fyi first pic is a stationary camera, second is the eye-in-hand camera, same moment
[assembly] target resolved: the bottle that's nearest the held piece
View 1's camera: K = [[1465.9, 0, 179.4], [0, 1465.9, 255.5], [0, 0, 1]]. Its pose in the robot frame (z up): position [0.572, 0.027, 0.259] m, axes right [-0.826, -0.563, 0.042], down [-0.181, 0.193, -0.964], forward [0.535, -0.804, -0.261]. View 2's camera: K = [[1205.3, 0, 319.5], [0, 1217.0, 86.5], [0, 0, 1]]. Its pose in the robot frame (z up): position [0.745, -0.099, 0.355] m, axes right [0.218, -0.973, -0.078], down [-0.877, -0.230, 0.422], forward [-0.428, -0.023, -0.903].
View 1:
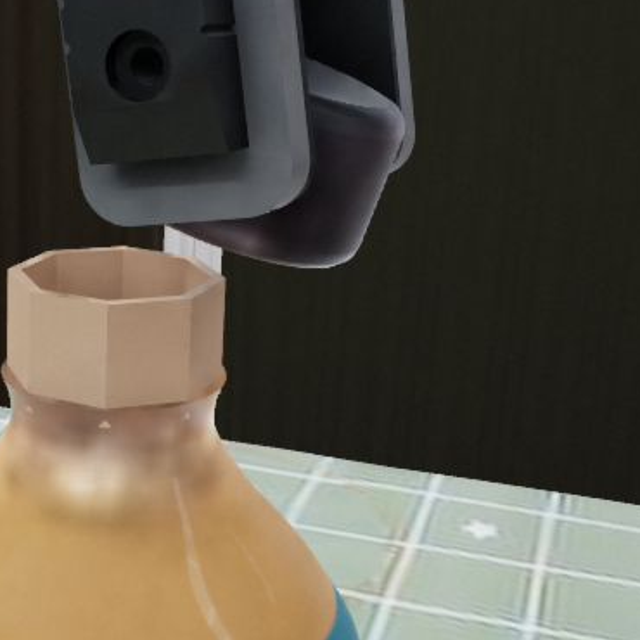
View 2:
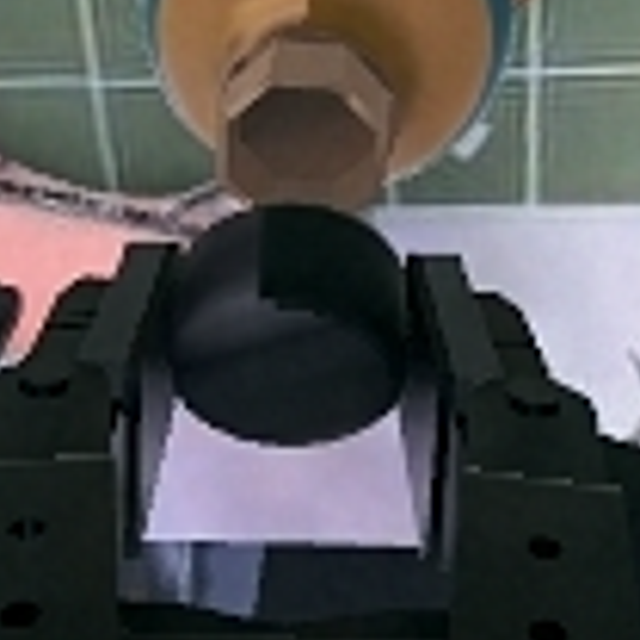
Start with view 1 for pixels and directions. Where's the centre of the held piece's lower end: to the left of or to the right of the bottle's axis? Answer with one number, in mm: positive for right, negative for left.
11.7
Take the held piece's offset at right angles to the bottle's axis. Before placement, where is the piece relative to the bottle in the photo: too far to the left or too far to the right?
It's too far to the right.
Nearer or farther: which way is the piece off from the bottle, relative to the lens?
Nearer
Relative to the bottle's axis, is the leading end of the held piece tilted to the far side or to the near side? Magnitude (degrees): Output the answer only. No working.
2 deg to the far side
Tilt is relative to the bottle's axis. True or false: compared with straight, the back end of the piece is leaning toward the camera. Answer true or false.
true
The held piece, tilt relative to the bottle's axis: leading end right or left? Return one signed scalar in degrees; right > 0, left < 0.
-16
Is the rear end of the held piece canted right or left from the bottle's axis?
Right
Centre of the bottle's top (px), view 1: (116, 272)
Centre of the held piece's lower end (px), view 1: (223, 215)
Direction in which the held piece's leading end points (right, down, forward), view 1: [-0.32, 0.91, 0.28]
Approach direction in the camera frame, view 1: [-0.04, 0.96, 0.26]
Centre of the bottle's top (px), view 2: (299, 156)
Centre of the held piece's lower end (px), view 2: (291, 272)
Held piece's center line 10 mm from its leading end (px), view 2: (290, 334)
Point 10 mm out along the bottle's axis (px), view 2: (292, 194)
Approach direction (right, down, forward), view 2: [0.08, -0.42, 0.90]
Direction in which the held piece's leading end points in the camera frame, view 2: [0.00, -0.65, 0.76]
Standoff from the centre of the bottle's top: 8.4 mm
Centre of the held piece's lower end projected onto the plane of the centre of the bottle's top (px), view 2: (297, 238)
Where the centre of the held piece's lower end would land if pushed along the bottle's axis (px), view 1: (219, 289)
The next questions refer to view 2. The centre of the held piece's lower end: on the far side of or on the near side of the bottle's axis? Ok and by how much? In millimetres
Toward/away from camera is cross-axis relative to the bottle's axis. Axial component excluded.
12.6 mm to the far side
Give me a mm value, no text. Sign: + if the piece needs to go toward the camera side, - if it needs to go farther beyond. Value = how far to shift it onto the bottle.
12.6
